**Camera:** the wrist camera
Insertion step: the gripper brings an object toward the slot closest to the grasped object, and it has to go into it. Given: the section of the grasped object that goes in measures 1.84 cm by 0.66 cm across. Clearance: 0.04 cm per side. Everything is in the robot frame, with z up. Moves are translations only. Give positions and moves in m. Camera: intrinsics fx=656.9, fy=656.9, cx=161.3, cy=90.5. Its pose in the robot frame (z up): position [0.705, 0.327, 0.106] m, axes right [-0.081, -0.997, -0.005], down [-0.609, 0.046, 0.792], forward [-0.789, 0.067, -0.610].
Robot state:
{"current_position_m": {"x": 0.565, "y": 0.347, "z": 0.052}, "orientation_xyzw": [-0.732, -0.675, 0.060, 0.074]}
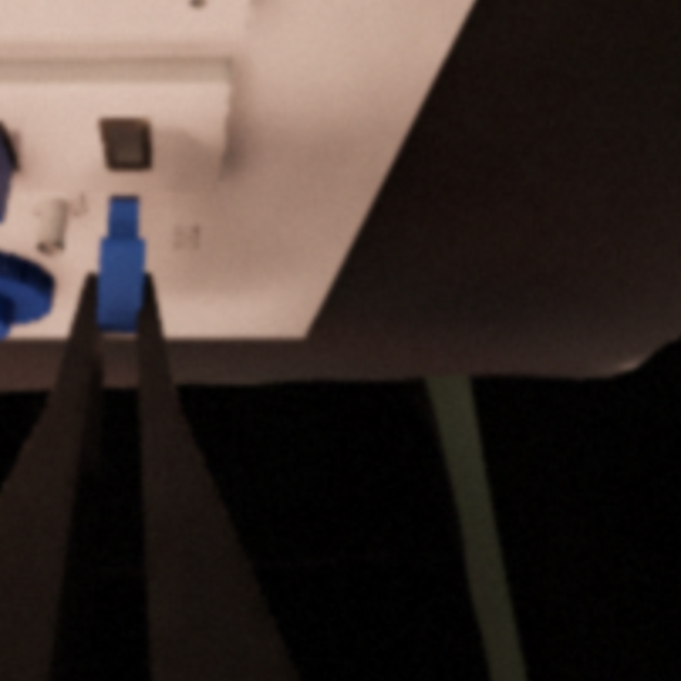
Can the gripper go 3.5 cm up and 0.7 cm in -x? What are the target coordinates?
{"x": 0.558, "y": 0.347, "z": 0.087}
